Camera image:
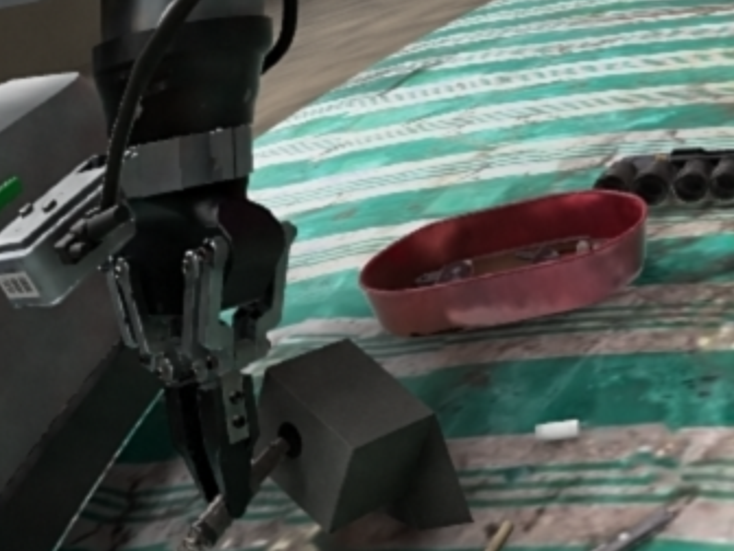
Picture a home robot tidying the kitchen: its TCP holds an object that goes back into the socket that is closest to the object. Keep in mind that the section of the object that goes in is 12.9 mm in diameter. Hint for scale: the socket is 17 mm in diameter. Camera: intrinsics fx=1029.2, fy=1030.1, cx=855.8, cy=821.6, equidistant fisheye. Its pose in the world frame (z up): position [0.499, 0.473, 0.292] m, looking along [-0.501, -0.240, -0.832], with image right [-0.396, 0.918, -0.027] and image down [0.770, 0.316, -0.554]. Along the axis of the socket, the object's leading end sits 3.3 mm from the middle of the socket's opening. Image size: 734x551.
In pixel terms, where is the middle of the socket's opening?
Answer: [289, 440]

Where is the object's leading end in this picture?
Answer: [283, 443]

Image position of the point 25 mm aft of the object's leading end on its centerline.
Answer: [247, 483]

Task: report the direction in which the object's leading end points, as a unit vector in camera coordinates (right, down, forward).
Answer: [0.39, -0.82, 0.41]

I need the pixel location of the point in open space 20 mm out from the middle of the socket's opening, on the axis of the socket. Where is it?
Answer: [255, 456]

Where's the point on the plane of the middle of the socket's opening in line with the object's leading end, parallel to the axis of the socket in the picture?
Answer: [289, 440]

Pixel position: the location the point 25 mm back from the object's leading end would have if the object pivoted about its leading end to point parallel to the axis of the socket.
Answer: [239, 463]

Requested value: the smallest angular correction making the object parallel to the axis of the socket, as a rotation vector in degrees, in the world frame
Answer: [0, -23, 0]

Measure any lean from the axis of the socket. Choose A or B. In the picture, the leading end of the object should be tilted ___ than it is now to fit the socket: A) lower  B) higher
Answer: A

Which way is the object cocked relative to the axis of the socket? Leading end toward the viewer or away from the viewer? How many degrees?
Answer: 8.9 degrees toward

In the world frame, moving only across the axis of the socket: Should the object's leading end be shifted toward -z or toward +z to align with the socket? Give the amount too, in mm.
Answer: 0.2 mm +z

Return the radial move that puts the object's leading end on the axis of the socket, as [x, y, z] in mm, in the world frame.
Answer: [-0.1, 0.4, 0.2]
